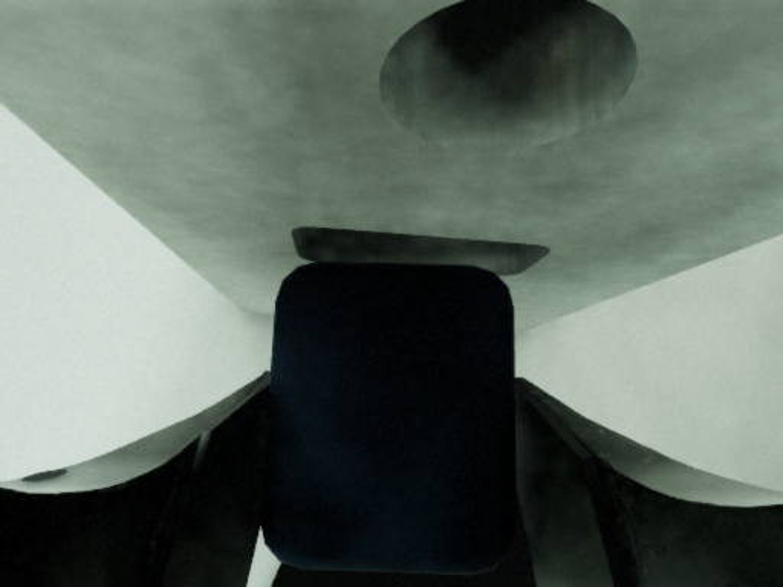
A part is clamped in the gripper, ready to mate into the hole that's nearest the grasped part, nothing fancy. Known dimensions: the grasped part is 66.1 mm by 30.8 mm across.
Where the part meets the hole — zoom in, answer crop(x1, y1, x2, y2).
crop(230, 127, 690, 587)
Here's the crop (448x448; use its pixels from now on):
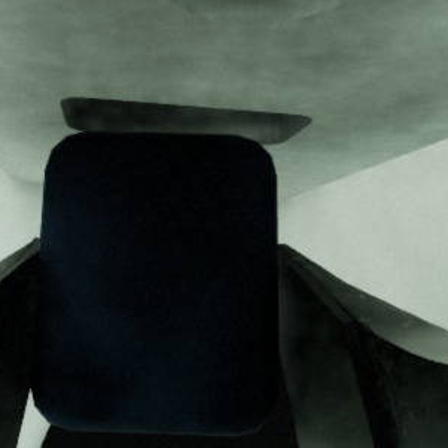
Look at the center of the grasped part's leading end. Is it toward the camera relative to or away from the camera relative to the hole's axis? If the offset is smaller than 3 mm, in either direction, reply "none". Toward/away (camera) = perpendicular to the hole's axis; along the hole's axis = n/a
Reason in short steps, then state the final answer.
Leading end at (161, 139), hole at (182, 124)
Gap along the axis ≈ 1.6 mm
Pushed straight in, it lands at (162, 134)
Its miss has a component of 11.1 px away from the camera
Scale that way ≈ 0.96 px/mm
Offset = 11.1 / 0.96 = 11.6 mm
Final answer: Away
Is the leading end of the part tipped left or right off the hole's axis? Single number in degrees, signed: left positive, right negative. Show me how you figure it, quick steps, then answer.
Leading end at (161, 139)
50 mm back along its center line: (156, 307)
If it were straight, that would be at (153, 308)
The difference has a component of 3.4 px right
At about 3.48 px/mm, that's 3.4 / 3.48 = 1.0 mm
Its rear end leans asin(1.0 / 50) = 1° that way, so its leading end points left
Final answer: 1
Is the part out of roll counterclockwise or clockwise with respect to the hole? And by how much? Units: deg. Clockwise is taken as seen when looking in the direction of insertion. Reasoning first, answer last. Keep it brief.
Across its leading end, its midline runs from (75, 136) to (248, 141)
Matched to the hole, that would run from (74, 135) to (246, 143)
So it's rolled about 6° counterclockwise
Final answer: 6° counterclockwise
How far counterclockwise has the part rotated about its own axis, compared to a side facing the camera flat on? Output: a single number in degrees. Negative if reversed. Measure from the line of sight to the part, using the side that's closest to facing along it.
0
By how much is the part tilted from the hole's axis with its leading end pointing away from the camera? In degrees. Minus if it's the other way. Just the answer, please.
-3
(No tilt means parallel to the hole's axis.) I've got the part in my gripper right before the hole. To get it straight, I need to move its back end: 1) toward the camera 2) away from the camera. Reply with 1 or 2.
1
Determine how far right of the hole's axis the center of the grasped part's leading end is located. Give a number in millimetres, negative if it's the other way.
-6.0
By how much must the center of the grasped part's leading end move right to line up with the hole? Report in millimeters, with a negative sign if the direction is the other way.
6.0
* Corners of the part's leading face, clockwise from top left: (67, 126), (257, 132), (241, 150), (82, 145)
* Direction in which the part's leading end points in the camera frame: [0.03, -0.99, 0.17]
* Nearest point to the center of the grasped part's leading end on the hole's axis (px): (182, 129)
